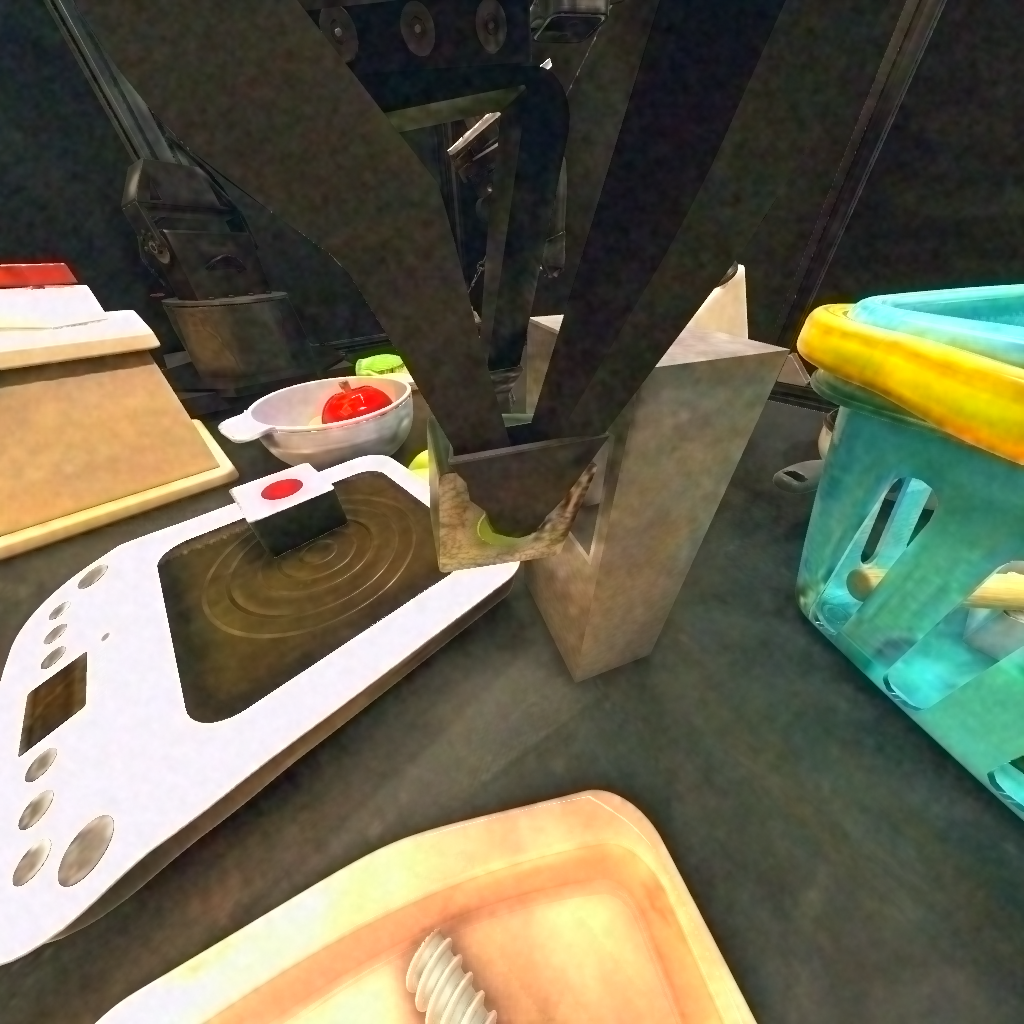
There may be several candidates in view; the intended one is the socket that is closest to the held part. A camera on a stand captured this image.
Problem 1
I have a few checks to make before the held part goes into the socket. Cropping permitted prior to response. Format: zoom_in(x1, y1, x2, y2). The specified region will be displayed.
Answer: zoom_in(380, 320, 660, 600)
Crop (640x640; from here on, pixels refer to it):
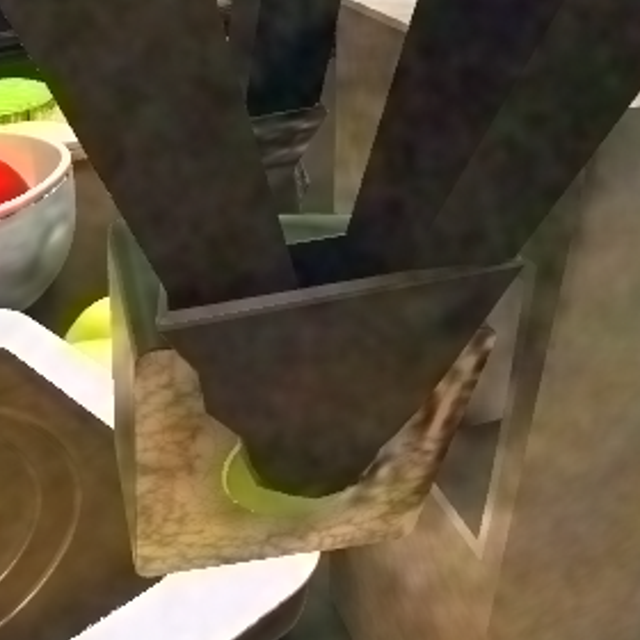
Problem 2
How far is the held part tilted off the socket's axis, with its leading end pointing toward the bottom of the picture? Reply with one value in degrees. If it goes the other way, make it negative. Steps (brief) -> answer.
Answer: Leading end at (416, 385)
30 mm back along its center line: (185, 406)
If it were straight, that would be at (189, 436)
The difference has a component of 29.6 px toward the top of the picture
At about 8.46 px/mm, that's 29.6 / 8.46 = 3.5 mm
Its tail end leans asin(3.5 / 30) = 7° that way, so its leading end points toward the bottom of the picture
Answer: +7
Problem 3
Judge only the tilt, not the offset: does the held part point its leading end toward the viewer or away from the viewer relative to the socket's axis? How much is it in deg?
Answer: 2° away
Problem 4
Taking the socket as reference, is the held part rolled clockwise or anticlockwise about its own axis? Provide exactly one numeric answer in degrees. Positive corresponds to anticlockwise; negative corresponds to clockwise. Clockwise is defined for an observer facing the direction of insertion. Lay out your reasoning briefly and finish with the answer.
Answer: Across its leading end, its midline runs from (388, 331) to (449, 447)
Matched to the socket, that would run from (385, 343) to (453, 434)
So it's rolled about 11° clockwise
Answer: -11
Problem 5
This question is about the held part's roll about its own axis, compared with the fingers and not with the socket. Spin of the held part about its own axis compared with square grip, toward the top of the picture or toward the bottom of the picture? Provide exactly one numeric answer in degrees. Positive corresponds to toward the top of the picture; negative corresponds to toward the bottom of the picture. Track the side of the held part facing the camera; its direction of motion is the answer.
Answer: -9
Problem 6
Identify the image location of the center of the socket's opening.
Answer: (453, 378)
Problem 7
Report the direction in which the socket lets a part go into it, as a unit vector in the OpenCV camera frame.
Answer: [0.94, -0.22, 0.25]
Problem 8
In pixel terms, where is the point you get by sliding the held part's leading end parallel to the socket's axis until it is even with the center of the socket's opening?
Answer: (453, 377)
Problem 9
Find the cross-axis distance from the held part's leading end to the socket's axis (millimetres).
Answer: 0.1
